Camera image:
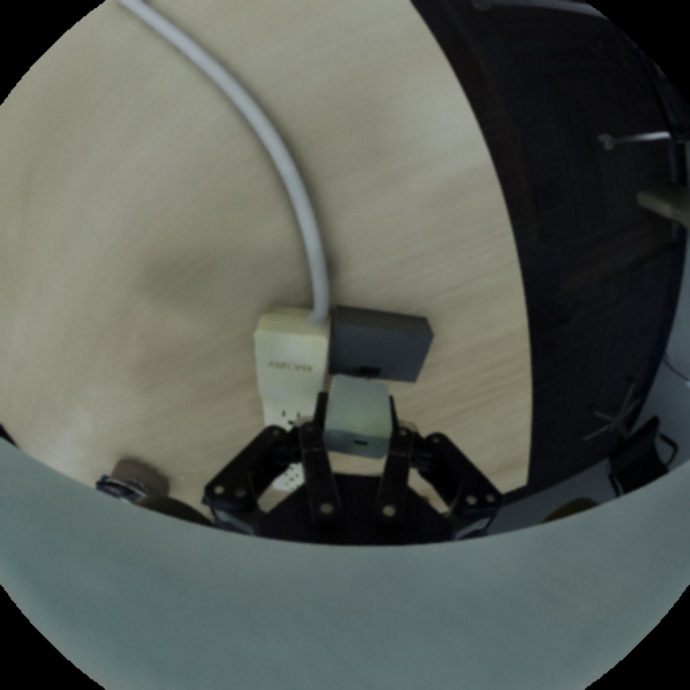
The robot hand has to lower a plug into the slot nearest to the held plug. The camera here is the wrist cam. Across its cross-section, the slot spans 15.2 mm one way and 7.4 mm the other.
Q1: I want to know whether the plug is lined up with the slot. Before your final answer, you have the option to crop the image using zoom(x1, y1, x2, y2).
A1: zoom(290, 340, 430, 480)
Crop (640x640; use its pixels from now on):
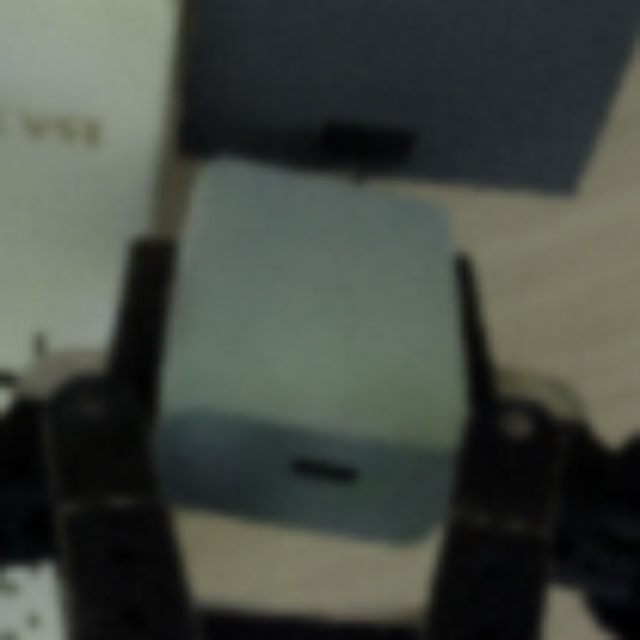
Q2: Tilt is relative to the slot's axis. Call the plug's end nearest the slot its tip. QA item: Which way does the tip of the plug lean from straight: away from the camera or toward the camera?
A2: The tip leans 4° away from the camera.
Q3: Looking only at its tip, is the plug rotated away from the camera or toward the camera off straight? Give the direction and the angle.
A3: Away from the camera, 4°
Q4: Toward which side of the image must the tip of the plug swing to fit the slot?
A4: Left
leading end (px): (315, 166)
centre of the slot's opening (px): (366, 143)
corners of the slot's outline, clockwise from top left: (324, 121), (418, 131), (408, 165), (316, 155)
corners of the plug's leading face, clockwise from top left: (277, 142), (363, 161), (352, 190), (267, 171)
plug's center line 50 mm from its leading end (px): (313, 406)
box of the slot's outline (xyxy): [316, 121, 418, 165]
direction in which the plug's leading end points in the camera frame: [0.04, -0.54, 0.84]
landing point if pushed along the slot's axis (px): (314, 153)
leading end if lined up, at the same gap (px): (368, 156)
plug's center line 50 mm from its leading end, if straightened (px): (327, 423)
